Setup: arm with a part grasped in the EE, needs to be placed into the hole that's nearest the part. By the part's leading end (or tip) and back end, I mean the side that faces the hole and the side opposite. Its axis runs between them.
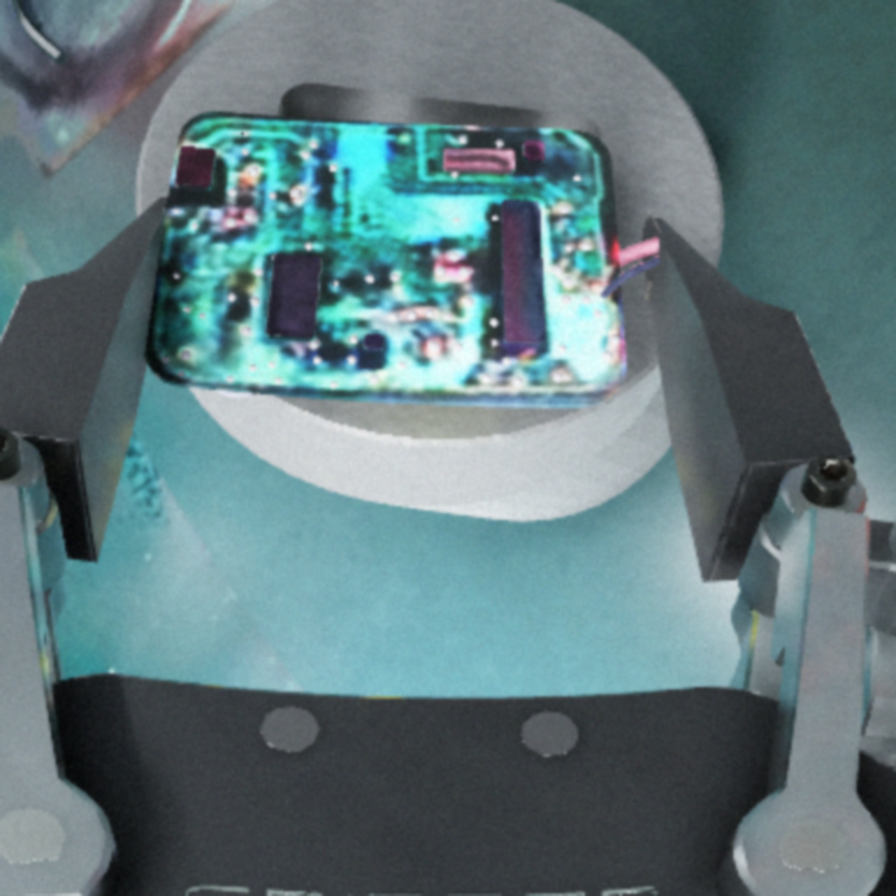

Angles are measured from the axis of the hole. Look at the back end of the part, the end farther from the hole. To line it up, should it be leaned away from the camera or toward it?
Away
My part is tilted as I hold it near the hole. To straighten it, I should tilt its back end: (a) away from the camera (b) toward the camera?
a
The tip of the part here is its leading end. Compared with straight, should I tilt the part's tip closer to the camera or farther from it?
Closer to the camera.
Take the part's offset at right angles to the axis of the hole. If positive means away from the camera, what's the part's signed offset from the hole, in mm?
-34.8 mm
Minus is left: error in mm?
-3.8 mm
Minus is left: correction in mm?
3.8 mm
